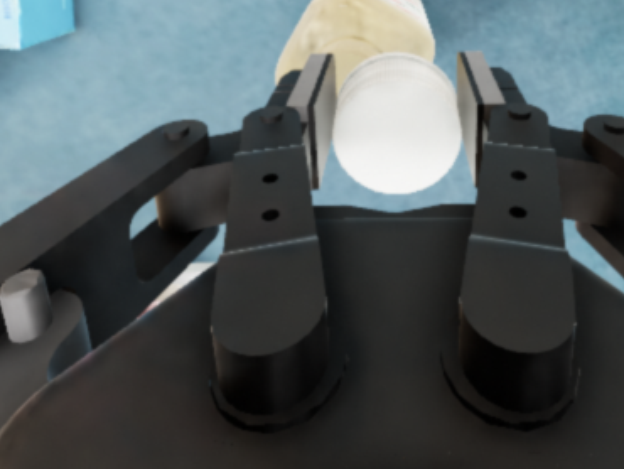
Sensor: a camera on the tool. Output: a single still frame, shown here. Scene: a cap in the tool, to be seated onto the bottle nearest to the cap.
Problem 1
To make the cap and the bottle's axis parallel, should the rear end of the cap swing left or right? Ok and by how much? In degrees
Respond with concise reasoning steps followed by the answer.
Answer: Leading end at (396, 108)
10 mm back along its center line: (396, 124)
If it were straight, that would be at (396, 119)
The difference has a component of 1.1 px right
At about 3.4 px/mm, that's 1.1 / 3.4 = 0.3 mm
Its rear end leans asin(0.3 / 10) = 2° that way, so its leading end points left
Answer: 2 degrees left

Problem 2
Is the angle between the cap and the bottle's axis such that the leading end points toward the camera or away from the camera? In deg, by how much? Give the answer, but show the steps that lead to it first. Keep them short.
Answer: Leading end at (396, 108)
10 mm back along its center line: (396, 124)
If it were straight, that would be at (396, 119)
The difference has a component of 4.6 px away from the camera
At about 3.3 px/mm, that's 4.6 / 3.3 = 1.4 mm
Its rear end leans asin(1.4 / 10) = 8° that way, so its leading end points toward the camera
Answer: 8 degrees toward

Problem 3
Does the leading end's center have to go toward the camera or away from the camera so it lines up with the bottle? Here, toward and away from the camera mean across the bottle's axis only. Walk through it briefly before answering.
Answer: Leading end at (396, 108), bottle at (344, 94)
Gap along the axis ≈ 14.7 mm
Pushed straight on, it lands at (396, 94)
Its miss has a component of 9.4 px toward the camera
Scale that way ≈ 2.85 px/mm
Offset = 9.4 / 2.85 = 3.3 mm
Answer: Away
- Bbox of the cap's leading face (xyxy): [336, 51, 457, 162]
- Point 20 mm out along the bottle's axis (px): (337, 114)
